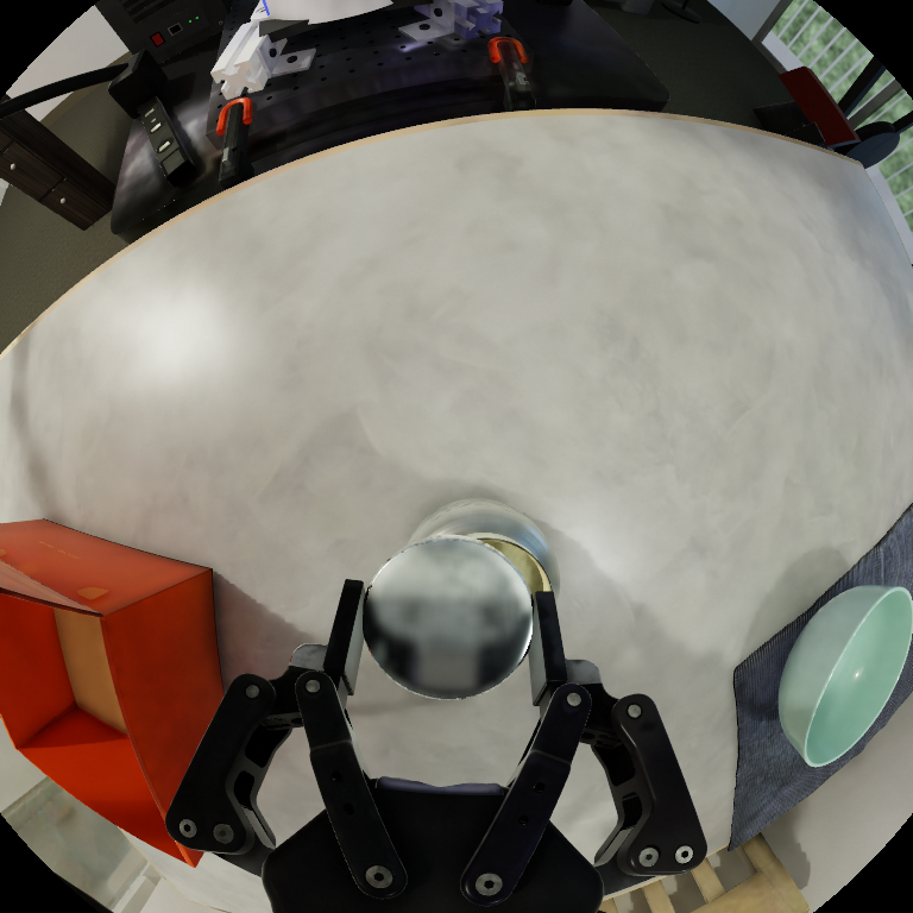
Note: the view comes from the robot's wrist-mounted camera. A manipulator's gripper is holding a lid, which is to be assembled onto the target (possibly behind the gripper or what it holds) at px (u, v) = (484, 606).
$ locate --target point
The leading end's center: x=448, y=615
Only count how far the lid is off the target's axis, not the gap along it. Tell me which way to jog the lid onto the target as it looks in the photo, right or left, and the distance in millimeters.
Right, 14.4 millimeters
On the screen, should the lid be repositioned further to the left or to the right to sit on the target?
It should be repositioned further to the right.
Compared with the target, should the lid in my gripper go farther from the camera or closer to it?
It should go farther from the camera.
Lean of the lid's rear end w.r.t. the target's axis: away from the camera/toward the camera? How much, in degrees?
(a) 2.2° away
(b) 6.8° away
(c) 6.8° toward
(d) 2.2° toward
c
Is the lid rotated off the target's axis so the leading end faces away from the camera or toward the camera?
away
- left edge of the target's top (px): x=413, y=612
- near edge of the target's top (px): x=477, y=537
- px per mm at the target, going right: 2.4
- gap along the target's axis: 11.2 mm
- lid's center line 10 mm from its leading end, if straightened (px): x=448, y=625
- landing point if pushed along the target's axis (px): x=449, y=605
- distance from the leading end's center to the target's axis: 14.6 mm
